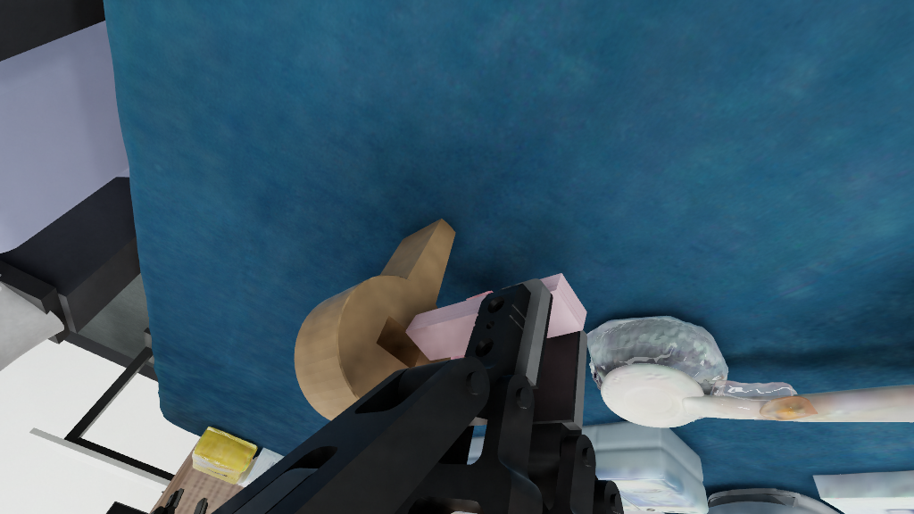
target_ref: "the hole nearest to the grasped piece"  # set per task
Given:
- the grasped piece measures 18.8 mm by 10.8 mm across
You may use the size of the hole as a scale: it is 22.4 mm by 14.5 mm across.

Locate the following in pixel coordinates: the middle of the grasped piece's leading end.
(423, 337)
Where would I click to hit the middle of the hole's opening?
(401, 343)
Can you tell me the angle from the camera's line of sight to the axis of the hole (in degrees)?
40°
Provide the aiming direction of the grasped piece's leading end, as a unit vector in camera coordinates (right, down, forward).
[-0.73, 0.28, 0.62]
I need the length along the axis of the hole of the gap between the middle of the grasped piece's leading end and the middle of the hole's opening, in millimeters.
2.8 mm
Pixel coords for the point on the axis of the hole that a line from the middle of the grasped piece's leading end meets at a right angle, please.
(405, 341)
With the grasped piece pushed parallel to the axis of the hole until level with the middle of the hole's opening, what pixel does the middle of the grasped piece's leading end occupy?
(419, 338)
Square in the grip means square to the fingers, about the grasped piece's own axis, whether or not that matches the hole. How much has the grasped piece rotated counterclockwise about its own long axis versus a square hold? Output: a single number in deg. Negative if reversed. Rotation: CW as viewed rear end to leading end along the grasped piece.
-10
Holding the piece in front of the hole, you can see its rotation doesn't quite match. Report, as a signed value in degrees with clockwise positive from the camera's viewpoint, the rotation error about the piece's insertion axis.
+10 degrees
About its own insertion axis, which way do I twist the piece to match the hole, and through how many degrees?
Counterclockwise, through 10 degrees.
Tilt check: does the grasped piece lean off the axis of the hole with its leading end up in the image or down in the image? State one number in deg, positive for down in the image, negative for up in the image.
-2
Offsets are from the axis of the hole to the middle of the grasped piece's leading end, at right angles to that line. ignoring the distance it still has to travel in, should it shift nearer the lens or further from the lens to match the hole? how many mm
nearer the lens, 11.0 mm
